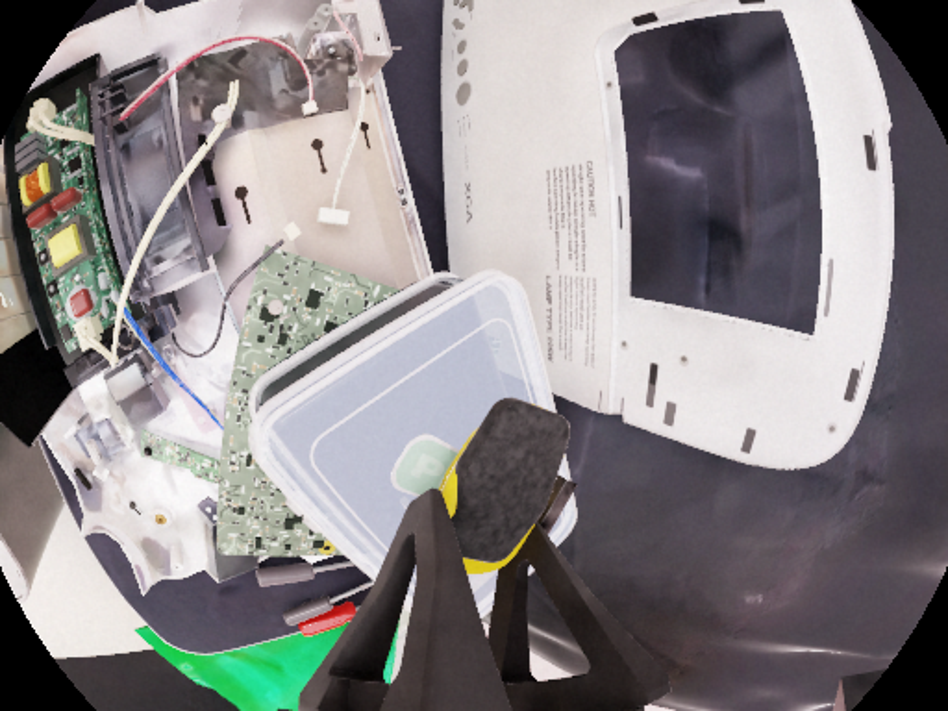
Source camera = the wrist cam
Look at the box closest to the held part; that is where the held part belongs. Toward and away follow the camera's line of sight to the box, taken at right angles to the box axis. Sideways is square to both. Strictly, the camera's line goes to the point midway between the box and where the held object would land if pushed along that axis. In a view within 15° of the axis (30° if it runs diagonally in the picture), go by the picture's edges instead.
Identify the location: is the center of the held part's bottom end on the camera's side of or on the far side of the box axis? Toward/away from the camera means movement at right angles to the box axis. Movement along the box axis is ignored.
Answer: camera's side
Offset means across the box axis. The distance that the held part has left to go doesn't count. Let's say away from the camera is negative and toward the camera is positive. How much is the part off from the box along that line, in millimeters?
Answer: +23.0 mm
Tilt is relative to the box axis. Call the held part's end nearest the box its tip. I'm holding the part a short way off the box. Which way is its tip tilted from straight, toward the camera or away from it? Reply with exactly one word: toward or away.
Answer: away
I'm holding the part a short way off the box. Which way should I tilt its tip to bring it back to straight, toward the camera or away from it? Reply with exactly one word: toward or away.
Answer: toward
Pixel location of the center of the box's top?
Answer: (482, 510)
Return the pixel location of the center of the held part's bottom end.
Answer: (479, 480)
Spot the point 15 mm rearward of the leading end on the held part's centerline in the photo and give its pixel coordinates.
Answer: (499, 498)
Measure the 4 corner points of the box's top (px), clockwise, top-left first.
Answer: (251, 443), (518, 272), (578, 524), (458, 638)
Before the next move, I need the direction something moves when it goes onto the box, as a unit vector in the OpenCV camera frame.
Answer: [-0.61, -0.21, 0.77]
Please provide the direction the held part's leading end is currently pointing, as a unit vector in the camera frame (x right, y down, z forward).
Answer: [-0.43, -0.09, 0.90]
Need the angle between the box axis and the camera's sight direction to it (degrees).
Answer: 54
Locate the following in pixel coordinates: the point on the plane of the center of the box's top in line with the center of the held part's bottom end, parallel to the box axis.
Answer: (466, 471)
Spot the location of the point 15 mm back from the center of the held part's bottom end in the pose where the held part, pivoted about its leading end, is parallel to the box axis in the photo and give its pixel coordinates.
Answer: (507, 500)
